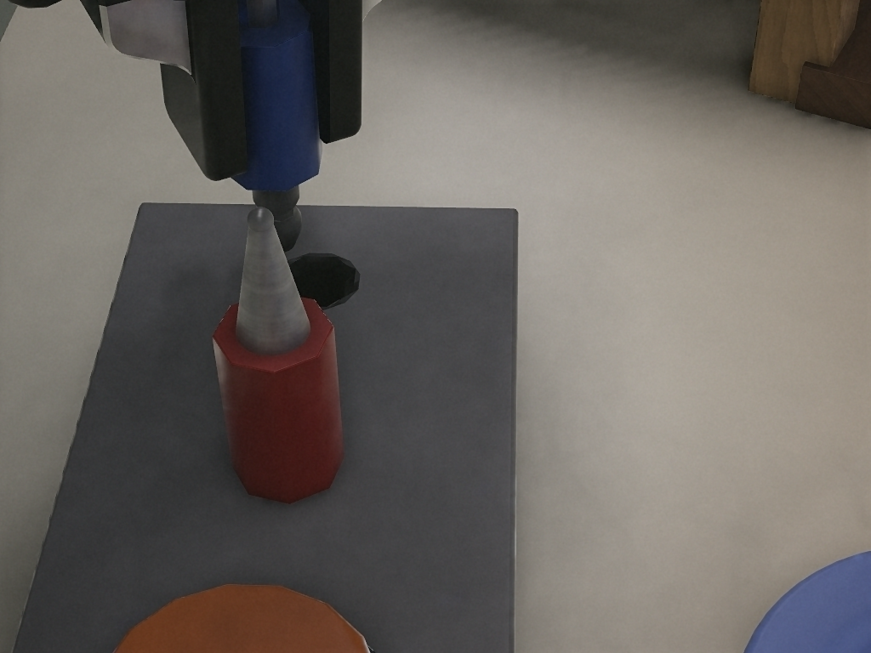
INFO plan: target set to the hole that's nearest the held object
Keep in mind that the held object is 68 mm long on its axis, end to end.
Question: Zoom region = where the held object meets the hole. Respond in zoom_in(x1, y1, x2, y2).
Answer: zoom_in(170, 60, 460, 350)
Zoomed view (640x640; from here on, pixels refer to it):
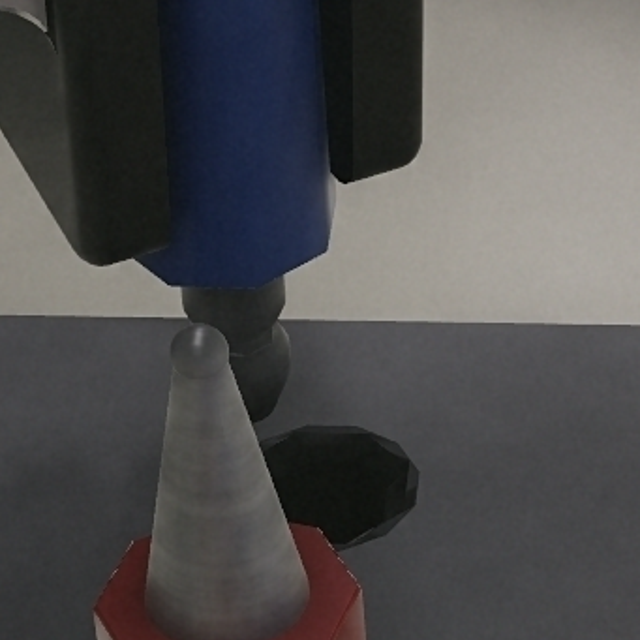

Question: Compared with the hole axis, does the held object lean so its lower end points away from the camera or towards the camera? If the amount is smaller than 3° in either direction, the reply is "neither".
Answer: neither

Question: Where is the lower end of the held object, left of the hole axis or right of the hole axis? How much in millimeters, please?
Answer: 5.6 mm left

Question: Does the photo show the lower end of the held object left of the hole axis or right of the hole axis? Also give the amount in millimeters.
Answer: 5.6 mm left

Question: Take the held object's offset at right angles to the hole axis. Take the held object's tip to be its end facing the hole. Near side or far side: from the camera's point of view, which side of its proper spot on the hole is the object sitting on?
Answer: Far side

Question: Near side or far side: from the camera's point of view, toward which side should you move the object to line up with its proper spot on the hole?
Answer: Near side

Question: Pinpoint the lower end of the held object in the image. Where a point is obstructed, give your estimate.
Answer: [244, 406]

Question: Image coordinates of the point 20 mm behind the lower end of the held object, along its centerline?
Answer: [225, 203]

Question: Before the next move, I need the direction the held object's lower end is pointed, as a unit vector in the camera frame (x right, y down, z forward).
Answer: [0.00, 0.73, 0.68]

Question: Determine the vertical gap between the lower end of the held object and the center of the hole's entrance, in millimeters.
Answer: 3.2

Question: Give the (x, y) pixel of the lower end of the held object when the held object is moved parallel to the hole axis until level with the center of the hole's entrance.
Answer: [247, 437]

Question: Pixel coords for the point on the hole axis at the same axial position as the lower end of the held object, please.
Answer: [320, 456]
